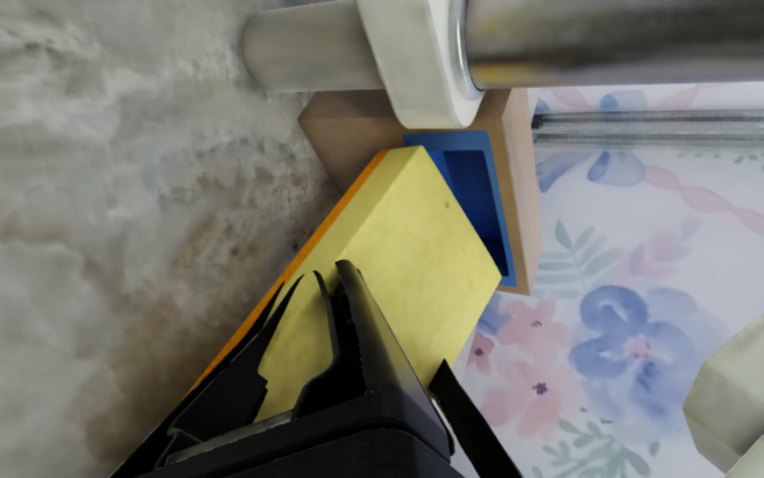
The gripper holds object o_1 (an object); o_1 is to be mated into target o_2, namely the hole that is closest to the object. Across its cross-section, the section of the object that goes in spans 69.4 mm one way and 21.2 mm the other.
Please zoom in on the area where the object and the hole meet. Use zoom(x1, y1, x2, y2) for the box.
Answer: zoom(270, 50, 620, 400)
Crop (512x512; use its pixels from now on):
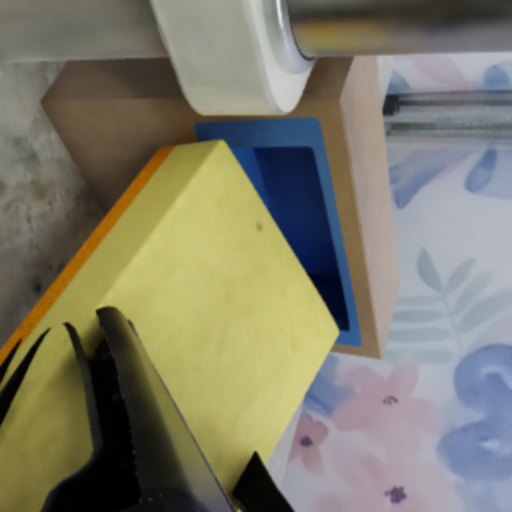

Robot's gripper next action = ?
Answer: Tilt the object's tail end 11 degrees to the right and 7 degrees nearer to the camera, pivoting on its leading end. Roll it 14 degrees clockwise, as seen from its tail end. Shift the object 8.0 mm to the right and 5.1 mm further from the camera. Then slide it straight in.

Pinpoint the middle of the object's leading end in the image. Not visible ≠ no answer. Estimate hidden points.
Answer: (258, 242)

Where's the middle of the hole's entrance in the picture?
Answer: (289, 249)

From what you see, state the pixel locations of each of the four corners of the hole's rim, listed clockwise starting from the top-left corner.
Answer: (210, 145), (313, 147), (351, 331), (273, 320)

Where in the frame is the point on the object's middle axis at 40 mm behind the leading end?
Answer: (173, 371)

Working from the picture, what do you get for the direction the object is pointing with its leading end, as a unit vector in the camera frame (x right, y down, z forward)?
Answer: [0.54, -0.76, 0.36]

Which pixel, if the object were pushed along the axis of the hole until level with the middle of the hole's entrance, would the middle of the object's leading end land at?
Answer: (264, 228)
